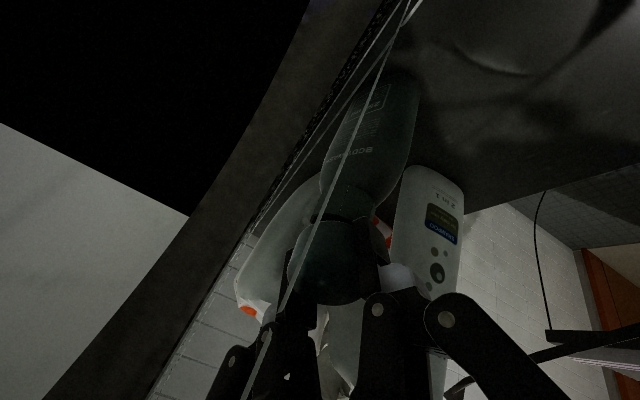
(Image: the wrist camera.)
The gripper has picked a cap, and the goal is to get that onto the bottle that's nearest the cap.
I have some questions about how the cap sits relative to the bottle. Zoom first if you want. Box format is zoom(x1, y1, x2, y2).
zoom(280, 190, 390, 300)
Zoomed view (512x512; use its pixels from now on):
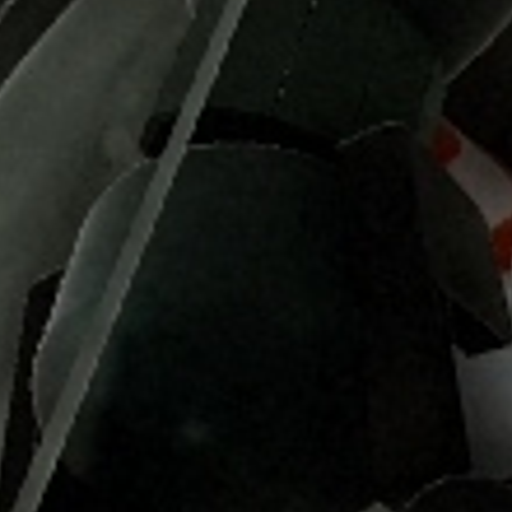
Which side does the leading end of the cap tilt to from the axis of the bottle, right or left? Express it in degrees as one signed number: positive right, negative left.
-7
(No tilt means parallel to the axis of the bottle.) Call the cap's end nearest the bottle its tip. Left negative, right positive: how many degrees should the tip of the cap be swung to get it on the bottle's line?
7°
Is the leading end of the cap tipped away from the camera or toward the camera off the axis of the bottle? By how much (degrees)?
26 degrees away
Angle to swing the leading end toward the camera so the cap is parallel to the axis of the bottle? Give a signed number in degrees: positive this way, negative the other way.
+26
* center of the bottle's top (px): (269, 187)
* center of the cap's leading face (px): (241, 262)
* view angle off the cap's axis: 44 degrees
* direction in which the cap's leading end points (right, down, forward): [0.17, -0.52, 0.84]
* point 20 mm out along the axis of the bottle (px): (212, 347)
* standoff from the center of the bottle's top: 9.7 mm
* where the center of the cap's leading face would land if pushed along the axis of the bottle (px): (268, 188)
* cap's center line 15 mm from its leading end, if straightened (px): (195, 390)
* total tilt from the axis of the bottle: 27 degrees
